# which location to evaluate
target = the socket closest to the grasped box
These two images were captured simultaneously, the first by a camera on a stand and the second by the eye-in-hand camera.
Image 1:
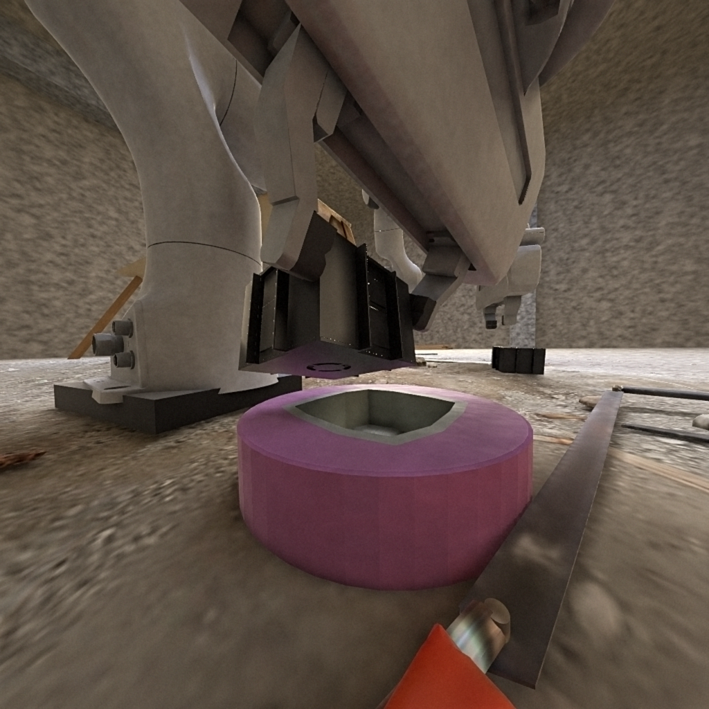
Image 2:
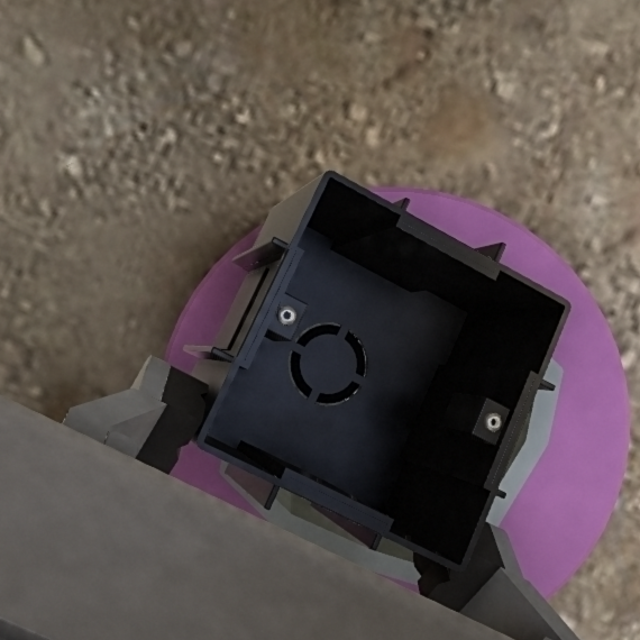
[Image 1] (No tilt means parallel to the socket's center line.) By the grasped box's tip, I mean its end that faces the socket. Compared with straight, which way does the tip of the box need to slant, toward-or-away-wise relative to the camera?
Away from the camera
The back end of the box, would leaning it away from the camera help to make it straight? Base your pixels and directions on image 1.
No
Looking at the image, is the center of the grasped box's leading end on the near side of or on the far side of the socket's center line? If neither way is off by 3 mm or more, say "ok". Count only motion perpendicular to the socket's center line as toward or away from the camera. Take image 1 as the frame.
Near side
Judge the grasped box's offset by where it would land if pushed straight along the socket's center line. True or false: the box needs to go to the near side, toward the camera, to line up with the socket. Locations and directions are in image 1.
False
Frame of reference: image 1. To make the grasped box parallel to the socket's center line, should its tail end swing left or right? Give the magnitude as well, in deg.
Right, 1 degree
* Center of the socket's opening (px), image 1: (375, 404)
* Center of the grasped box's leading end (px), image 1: (328, 367)
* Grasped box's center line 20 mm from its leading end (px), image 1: (328, 330)
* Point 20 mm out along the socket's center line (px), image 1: (375, 369)
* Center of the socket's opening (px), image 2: (388, 421)
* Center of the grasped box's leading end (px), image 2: (326, 363)
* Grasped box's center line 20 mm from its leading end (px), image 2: (352, 366)
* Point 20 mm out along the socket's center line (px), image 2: (398, 437)
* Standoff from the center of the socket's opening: 0.0224 m
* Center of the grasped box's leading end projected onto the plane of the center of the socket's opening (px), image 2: (322, 354)
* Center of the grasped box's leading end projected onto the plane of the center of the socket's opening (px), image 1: (329, 411)
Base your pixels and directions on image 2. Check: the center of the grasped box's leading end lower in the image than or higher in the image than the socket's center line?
Higher
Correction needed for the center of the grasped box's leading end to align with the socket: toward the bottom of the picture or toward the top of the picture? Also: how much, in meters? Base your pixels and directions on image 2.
Down, 0.0200 m
